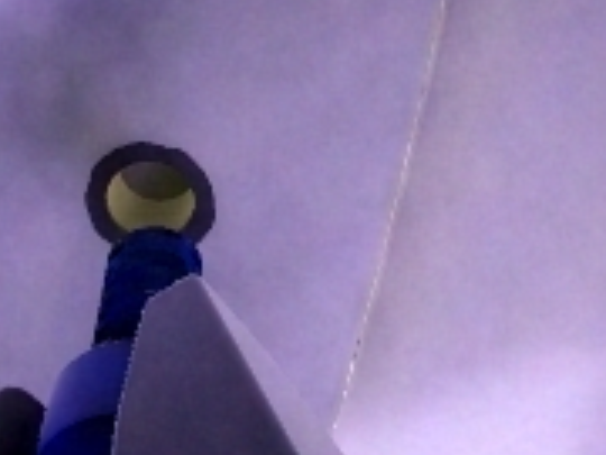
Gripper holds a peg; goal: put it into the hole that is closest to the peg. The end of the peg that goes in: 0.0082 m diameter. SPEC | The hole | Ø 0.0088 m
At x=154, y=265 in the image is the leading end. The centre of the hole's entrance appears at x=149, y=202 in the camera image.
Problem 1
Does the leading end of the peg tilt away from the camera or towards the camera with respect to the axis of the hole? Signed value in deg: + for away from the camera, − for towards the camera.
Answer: -1

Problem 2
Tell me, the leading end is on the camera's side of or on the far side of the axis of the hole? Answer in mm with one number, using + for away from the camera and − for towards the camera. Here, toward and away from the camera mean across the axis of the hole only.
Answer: -0.6

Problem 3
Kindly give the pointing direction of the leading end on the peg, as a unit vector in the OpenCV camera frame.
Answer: [0.06, -0.54, 0.84]

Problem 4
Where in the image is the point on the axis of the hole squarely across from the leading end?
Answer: x=135, y=267

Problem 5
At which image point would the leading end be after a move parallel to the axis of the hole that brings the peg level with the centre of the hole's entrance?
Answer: x=166, y=200
